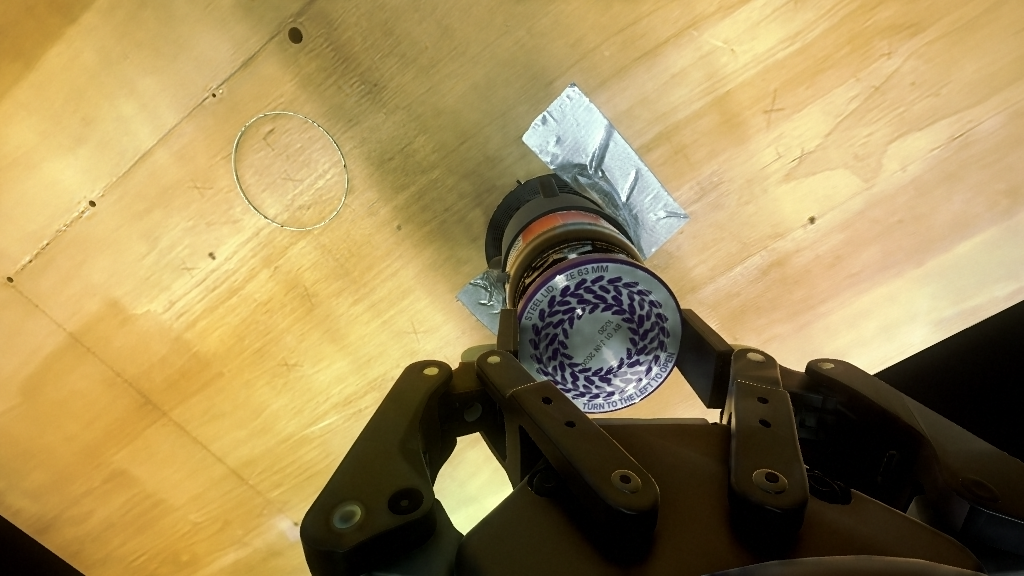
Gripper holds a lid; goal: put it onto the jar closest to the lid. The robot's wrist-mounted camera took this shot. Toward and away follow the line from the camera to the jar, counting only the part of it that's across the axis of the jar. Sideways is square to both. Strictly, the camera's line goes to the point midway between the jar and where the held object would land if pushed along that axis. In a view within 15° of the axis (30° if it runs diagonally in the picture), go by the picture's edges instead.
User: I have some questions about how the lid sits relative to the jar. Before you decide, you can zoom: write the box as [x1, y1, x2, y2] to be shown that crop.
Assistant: [450, 180, 700, 430]
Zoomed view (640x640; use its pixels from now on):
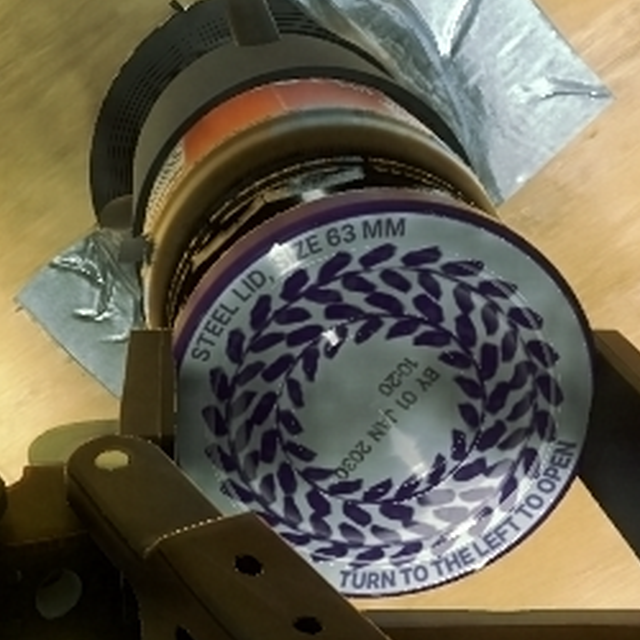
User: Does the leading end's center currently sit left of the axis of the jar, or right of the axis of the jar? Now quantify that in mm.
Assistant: 0.4 mm right
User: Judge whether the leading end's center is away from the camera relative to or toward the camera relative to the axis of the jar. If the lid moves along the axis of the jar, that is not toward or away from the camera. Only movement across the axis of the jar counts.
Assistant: Away
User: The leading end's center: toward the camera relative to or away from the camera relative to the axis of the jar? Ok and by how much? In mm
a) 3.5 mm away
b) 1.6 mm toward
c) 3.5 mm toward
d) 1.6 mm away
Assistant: a
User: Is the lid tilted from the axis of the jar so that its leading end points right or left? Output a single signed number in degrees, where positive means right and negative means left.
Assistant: -1
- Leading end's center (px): (368, 387)
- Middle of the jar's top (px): (352, 356)
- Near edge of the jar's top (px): (283, 195)
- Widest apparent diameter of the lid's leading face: 417 px
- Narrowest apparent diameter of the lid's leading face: 371 px
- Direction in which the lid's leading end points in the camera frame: [-0.01, -0.32, 0.95]
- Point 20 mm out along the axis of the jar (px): (375, 411)
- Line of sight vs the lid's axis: 28 deg
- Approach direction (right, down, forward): [0.01, -0.32, 0.95]
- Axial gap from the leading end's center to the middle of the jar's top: 5.4 mm
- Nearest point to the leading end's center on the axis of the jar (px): (358, 370)
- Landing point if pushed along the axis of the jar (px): (362, 373)
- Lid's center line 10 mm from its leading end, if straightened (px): (381, 416)
